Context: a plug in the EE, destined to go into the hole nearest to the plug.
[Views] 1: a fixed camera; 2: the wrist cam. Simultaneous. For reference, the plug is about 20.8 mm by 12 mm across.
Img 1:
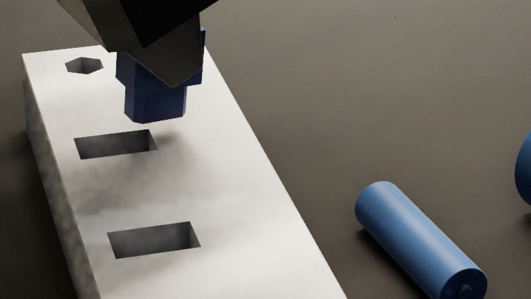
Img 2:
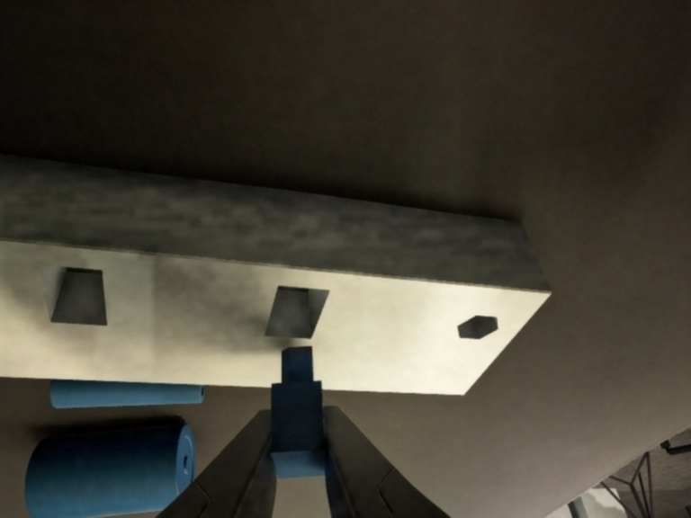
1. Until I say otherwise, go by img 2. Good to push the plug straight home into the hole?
Not yet. Swing the plug's tail end 5° toward the viewer, pivoting on its leading end. Turn it 15° clockwise, as seen from its tail end. Shift the plug 1.3 cm toward the viewer. Then push it straight in.

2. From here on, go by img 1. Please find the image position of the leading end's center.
[156, 114]

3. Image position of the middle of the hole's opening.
[115, 144]

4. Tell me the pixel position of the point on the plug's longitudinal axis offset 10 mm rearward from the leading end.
[158, 82]

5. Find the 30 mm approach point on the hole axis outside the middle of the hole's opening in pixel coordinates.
[110, 46]

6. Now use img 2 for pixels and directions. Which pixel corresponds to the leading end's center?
[298, 361]

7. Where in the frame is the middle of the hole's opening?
[295, 314]

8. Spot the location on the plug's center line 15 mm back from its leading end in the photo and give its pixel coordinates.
[299, 416]

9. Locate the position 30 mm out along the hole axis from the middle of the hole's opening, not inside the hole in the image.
[300, 425]

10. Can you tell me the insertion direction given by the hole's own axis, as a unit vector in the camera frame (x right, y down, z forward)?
[-0.10, -0.75, 0.66]

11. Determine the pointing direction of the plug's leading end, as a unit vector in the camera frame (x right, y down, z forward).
[-0.07, -0.80, 0.59]

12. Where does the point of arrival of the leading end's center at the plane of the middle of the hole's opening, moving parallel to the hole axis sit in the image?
[297, 341]

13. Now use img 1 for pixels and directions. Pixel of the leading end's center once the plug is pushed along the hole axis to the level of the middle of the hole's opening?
[157, 133]

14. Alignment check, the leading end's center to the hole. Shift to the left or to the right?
left

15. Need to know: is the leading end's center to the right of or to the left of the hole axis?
right
